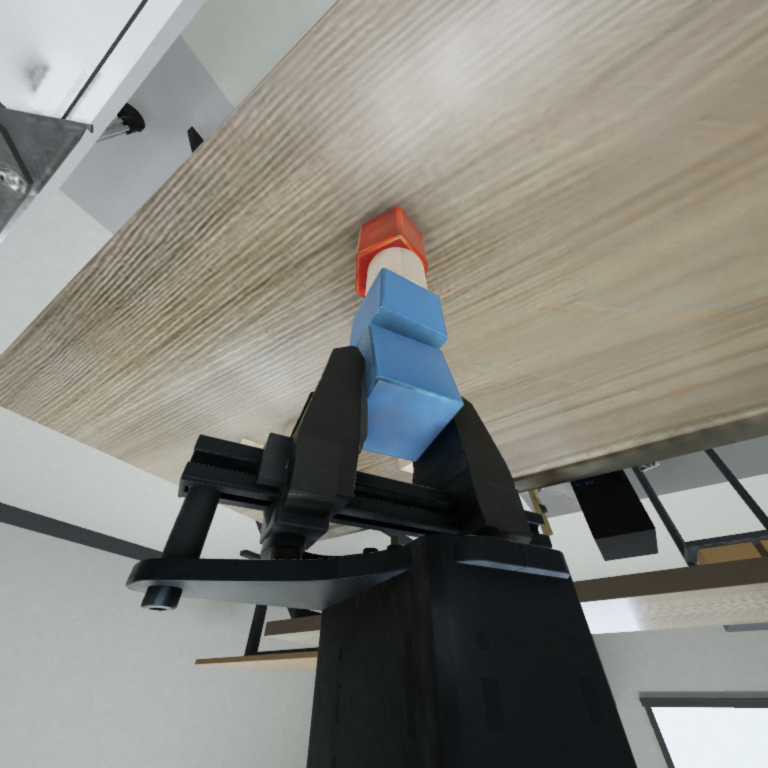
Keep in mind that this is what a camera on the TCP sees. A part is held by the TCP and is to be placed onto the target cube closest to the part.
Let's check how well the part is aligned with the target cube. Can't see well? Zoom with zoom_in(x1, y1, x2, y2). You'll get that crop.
zoom_in(320, 240, 520, 440)
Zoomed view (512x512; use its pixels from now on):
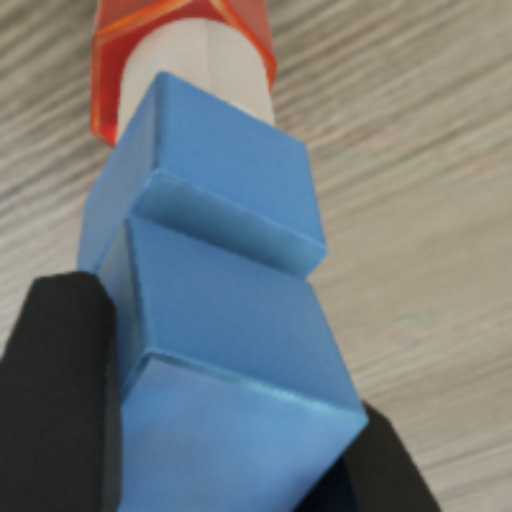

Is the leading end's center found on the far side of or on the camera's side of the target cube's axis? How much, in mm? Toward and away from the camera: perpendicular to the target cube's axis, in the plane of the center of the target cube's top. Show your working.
Leading end at (175, 328), target cube at (194, 284)
Gap along the axis ≈ 5.8 mm
Pushed straight on, it lands at (175, 302)
Its miss has a component of 17.9 px away from the camera
Scale that way ≈ 5.1 px/mm
Offset = 17.9 / 5.1 = 3.5 mm
Answer: 3.5 mm to the far side

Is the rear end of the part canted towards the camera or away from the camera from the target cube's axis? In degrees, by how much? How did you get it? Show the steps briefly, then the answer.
If it were straight, the part would be seen about 43° from end-on
It's seen about 38° from end-on
Its rear end leans 43 - 38 = 5° towards the camera, so its leading end points away from the camera
Answer: 5° towards

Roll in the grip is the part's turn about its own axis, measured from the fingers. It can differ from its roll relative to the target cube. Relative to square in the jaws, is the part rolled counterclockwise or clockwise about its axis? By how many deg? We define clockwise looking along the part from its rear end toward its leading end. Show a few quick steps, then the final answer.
Across its leading end, its midline runs from (81, 296) to (261, 357)
Square in the fingers, that would run from (81, 296) to (261, 357)
So it's rolled about 0°
Answer: 0°

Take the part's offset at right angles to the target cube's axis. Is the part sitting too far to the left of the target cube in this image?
Yes

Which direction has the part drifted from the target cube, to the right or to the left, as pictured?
It has drifted to the left.

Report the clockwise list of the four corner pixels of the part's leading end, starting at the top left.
(127, 208), (315, 282), (214, 424), (41, 373)

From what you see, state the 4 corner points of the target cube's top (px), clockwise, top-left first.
(156, 167), (333, 252), (225, 377), (65, 314)

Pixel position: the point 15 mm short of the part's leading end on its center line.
(189, 397)

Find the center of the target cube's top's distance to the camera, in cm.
12.5 cm

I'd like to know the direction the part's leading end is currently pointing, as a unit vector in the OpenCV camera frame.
[-0.11, -0.64, 0.76]

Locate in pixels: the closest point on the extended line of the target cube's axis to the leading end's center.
(195, 310)

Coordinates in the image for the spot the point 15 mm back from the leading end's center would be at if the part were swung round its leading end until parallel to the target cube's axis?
(175, 404)
